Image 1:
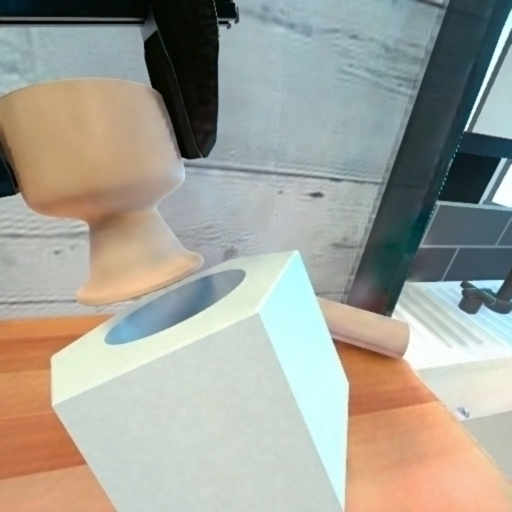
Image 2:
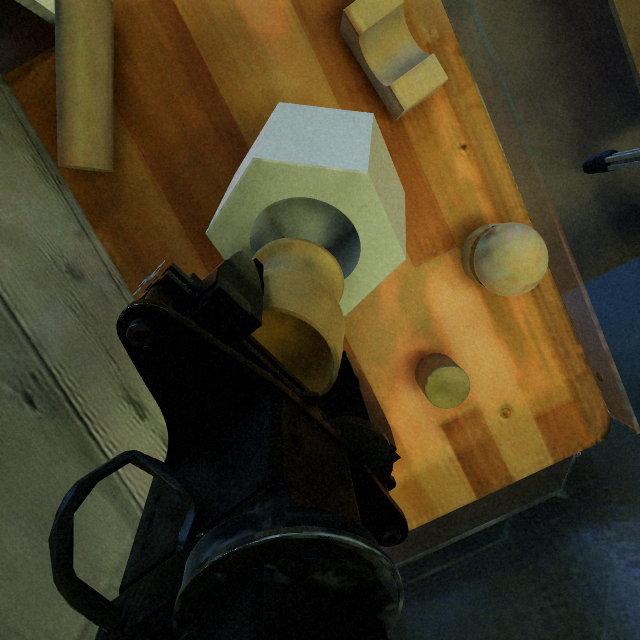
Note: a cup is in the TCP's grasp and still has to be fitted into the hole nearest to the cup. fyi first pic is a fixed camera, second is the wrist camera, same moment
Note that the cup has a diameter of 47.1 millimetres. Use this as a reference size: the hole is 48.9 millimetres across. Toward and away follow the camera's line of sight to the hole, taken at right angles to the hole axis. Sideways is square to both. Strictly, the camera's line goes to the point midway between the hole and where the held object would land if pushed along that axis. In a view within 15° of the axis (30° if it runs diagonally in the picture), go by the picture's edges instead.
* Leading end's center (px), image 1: (145, 278)
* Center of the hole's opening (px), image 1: (179, 300)
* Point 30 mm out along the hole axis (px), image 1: (139, 217)
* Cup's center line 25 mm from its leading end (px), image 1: (121, 208)
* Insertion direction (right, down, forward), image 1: [0.37, 0.91, 0.18]
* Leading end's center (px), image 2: (295, 281)
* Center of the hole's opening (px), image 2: (304, 247)
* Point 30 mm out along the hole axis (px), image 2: (294, 291)
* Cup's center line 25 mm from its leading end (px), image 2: (286, 313)
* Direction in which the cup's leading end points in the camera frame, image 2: [0.10, -0.56, 0.82]
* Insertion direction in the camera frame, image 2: [0.12, -0.69, 0.71]
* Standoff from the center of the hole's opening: 11 mm
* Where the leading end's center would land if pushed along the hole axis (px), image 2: (299, 266)
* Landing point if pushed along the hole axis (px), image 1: (158, 304)
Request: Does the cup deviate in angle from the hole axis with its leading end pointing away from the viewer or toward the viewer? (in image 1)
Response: Away
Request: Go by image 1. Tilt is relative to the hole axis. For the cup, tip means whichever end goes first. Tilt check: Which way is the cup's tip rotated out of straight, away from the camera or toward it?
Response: The tip is rotated 6.8° away from the camera.
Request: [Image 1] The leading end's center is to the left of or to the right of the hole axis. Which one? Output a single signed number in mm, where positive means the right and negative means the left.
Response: -7
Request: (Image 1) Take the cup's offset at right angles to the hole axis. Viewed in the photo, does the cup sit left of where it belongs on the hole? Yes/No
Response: Yes
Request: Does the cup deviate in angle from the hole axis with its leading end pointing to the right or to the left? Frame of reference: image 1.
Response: Left
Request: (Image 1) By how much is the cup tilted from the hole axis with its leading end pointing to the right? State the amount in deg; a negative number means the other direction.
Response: -6.9
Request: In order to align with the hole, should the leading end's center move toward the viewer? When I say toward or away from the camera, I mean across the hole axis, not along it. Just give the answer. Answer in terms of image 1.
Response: Yes
